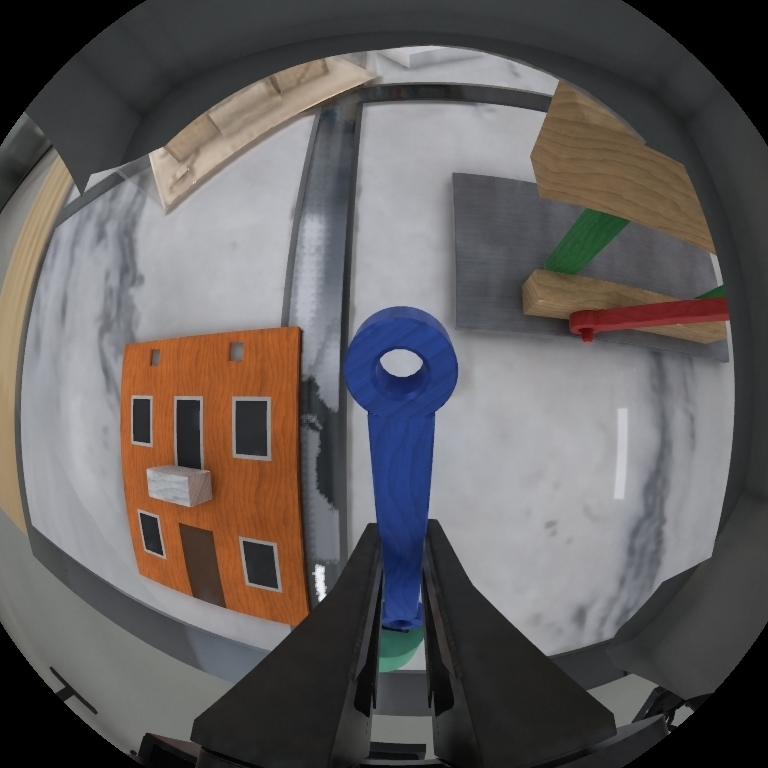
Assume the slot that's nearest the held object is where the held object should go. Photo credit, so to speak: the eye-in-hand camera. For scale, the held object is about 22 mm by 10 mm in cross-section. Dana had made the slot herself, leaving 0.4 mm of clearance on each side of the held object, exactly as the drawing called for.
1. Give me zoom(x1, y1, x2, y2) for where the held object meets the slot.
zoom(320, 540, 460, 680)
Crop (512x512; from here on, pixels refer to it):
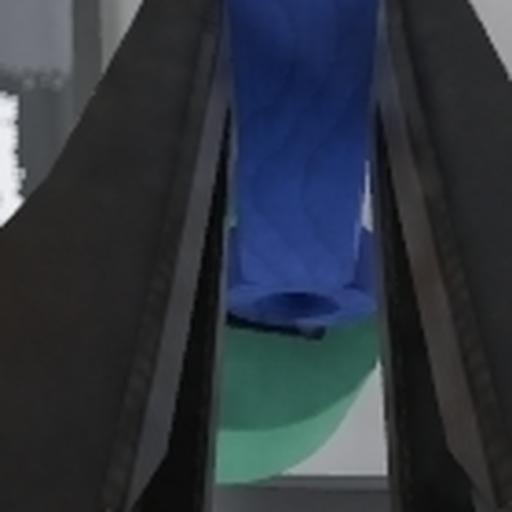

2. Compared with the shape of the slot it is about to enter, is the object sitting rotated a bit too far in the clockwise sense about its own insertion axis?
No

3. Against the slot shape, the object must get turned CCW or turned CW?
CW

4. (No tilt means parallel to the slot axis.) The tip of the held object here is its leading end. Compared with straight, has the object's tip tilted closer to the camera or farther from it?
Farther from the camera.

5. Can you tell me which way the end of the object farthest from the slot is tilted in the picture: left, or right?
Left

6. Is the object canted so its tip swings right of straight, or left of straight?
Right
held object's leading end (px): (299, 297)
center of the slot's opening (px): (241, 292)
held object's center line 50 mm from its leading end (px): (300, 156)
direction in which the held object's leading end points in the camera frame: [0.04, 0.89, 0.46]
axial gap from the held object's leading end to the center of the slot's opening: 3.0 mm
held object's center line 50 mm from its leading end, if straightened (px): (357, 132)
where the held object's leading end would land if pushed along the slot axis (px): (296, 304)
